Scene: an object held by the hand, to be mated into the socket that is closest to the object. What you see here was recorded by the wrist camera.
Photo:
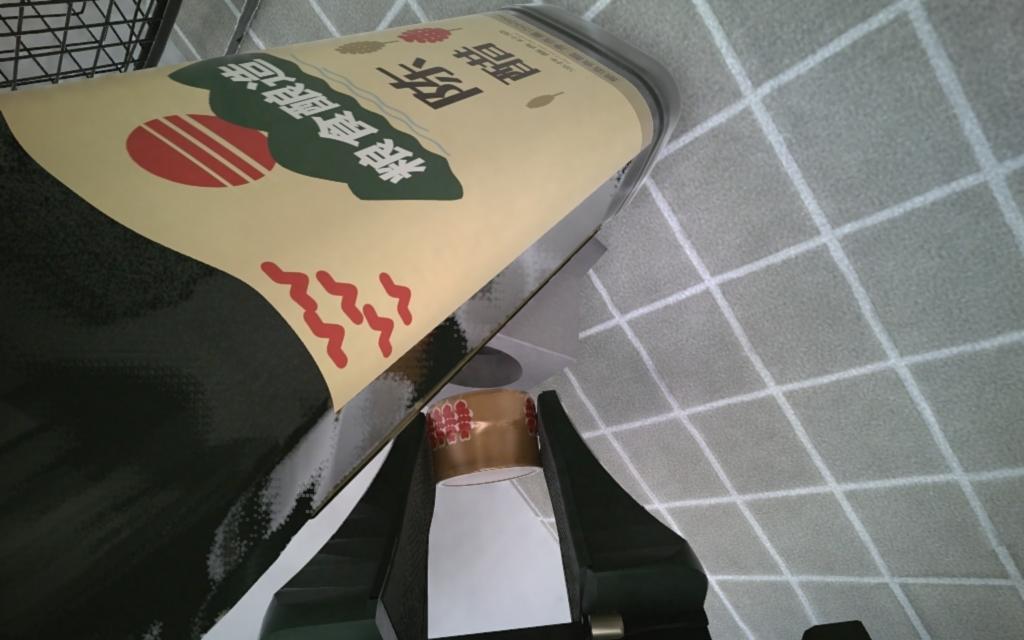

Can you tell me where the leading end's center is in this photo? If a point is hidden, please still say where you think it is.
(480, 404)
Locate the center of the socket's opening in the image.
(469, 367)
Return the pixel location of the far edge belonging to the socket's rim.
(467, 387)
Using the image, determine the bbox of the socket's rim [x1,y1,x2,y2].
[417, 342, 522, 388]
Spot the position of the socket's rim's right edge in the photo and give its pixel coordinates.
(522, 374)
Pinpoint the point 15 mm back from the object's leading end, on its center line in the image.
(486, 452)
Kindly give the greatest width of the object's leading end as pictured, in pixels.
108
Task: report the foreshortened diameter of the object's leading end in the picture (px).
27
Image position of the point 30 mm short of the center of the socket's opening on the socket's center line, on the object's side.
(456, 456)
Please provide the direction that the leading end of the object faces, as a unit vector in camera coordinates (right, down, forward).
[-0.15, -0.91, 0.39]
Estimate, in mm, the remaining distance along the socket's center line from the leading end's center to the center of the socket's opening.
14.5 mm
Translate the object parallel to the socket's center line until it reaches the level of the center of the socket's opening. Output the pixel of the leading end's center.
(485, 362)
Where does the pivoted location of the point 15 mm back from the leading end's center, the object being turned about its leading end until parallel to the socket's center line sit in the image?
(473, 451)
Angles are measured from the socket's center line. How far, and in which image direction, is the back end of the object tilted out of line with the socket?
15° to the right
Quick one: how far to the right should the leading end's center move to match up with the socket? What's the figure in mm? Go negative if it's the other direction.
-4.8
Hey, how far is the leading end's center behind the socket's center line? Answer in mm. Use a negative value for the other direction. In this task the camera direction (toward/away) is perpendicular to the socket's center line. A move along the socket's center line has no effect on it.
-5.3
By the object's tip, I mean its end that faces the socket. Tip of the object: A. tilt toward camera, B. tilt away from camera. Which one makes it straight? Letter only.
B
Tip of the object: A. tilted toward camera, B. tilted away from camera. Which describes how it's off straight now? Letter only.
A
